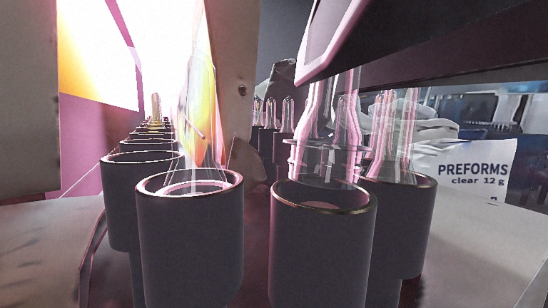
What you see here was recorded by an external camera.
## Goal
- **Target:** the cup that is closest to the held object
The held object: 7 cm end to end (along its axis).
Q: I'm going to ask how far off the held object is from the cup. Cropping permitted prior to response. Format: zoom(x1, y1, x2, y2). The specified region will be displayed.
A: zoom(230, 60, 440, 270)
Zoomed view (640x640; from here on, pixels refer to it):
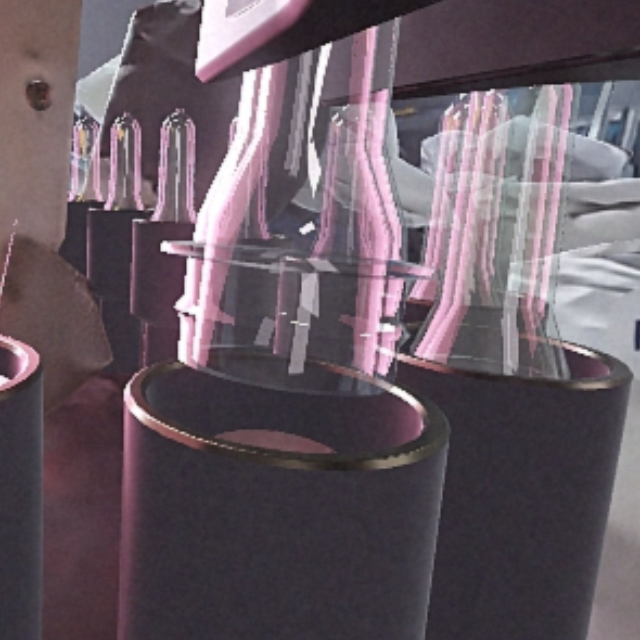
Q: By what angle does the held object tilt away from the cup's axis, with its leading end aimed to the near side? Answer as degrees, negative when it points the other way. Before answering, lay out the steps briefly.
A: If it were straight, the held object would be seen about 74° from end-on
It's seen about 79° from end-on
Its rear end leans 79 - 74 = 5° to the far side, so its leading end points to the near side
Answer: 5
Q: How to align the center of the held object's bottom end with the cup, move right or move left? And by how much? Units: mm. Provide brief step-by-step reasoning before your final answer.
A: Leading end at [281, 366], cup at [278, 392]
Gap along the axis ≈ 4.4 mm
Pushed straight in, it lands at [278, 401]
Its miss has a component of 0.8 px right
Scale that way ≈ 8.29 px/mm
Offset = 0.8 / 8.29 = 0.1 mm
Answer: Left, 0.1 mm
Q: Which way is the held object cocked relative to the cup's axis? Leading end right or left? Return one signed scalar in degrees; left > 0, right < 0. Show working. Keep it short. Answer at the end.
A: Leading end at [281, 366]
30 mm back along its center line: [311, 113]
If it were straight, that would be at [300, 109]
The difference has a component of 11.4 px right
At about 9.07 px/mm, that's 11.4 / 9.07 = 1.3 mm
Its rear end leans asin(1.3 / 30) = 2° that way, so its leading end points left
Answer: 2
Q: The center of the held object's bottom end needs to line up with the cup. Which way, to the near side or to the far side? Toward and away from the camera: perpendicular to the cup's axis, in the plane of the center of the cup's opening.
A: Far side
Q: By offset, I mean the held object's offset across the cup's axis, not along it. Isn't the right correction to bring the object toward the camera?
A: No
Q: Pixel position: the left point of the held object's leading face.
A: [178, 351]
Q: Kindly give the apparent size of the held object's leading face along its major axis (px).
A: 218 px
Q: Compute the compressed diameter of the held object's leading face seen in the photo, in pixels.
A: 42 px
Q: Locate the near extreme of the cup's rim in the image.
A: [274, 447]
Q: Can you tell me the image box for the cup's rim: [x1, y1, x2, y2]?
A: [145, 355, 425, 451]
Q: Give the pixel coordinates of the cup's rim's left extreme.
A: [148, 378]
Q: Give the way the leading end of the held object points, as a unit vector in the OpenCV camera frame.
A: [-0.09, 0.99, 0.09]
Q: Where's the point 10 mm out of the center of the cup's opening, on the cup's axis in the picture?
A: [284, 315]
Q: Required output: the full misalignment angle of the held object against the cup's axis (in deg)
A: 5°
